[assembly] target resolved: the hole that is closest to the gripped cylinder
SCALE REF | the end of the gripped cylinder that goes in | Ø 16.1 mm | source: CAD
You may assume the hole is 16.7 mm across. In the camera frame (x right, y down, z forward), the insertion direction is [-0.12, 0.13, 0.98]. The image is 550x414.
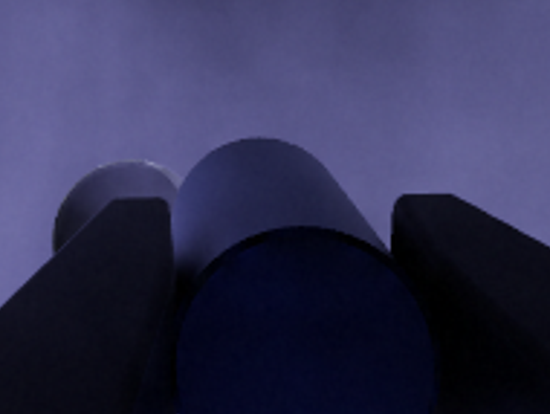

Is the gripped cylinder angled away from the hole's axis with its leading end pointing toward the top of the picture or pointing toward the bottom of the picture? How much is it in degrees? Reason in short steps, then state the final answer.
Leading end at (259, 225)
30 mm back along its center line: (283, 295)
If it were straight, that would be at (342, 259)
The difference has a component of 35.5 px toward the bottom of the picture
At about 14.32 px/mm, that's 35.5 / 14.32 = 2.5 mm
Its back end leans asin(2.5 / 30) = 5° that way, so its leading end points toward the top of the picture
Answer: 5° up

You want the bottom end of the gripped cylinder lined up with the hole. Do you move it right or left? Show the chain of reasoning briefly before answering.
Leading end at (259, 225), hole at (130, 239)
Gap along the axis ≈ 28.4 mm
Pushed straight in, it lands at (208, 204)
Its miss has a component of 77.6 px right
Scale that way ≈ 9.07 px/mm
Offset = 77.6 / 9.07 = 8.6 mm
Answer: Left

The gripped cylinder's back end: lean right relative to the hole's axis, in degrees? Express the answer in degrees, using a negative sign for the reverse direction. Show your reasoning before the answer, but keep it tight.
Leading end at (259, 225)
30 mm back along its center line: (283, 295)
If it were straight, that would be at (342, 259)
The difference has a component of 58.3 px left
At about 13.68 px/mm, that's 58.3 / 13.68 = 4.3 mm
Its back end leans asin(4.3 / 30) = 8° that way, so its leading end points right
Answer: -8

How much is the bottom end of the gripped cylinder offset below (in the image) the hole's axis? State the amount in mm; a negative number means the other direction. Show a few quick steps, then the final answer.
Leading end at (259, 225), hole at (130, 239)
Gap along the axis ≈ 28.4 mm
Pushed straight in, it lands at (208, 204)
Its miss has a component of 34.9 px toward the top of the picture
Scale that way ≈ 9.33 px/mm
Offset = 34.9 / 9.33 = 3.7 mm
Answer: -3.7
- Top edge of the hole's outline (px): (131, 160)
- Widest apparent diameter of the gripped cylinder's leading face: 178 px
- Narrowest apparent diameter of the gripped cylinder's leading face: 175 px
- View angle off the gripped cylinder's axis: 10°
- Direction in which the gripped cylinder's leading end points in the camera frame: [0.02, 0.05, 1.00]
